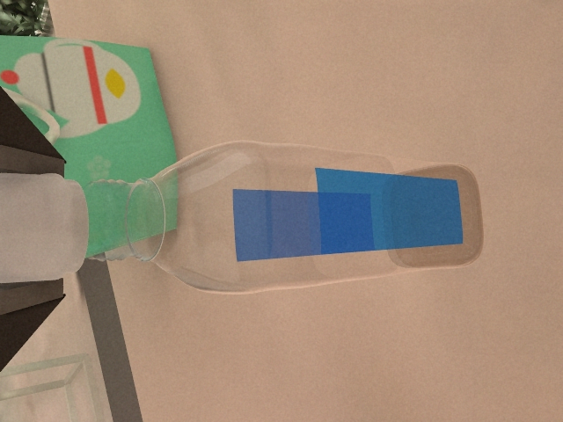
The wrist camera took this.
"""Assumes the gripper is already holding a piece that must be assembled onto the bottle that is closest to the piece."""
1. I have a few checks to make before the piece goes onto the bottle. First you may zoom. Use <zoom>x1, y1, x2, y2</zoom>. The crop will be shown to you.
<zoom>0, 120, 200, 320</zoom>
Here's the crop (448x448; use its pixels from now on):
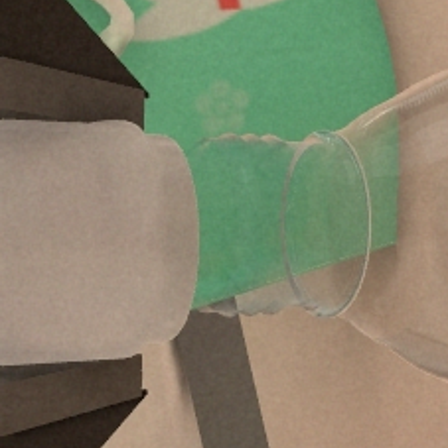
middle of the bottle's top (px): (217, 225)
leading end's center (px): (164, 238)
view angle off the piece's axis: 73°
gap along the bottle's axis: 7.6 mm
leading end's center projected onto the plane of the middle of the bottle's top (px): (218, 237)

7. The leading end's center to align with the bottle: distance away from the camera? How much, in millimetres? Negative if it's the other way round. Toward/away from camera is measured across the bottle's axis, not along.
0.4

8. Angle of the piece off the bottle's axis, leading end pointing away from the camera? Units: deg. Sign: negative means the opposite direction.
0

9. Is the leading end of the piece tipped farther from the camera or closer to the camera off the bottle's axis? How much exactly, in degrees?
0°
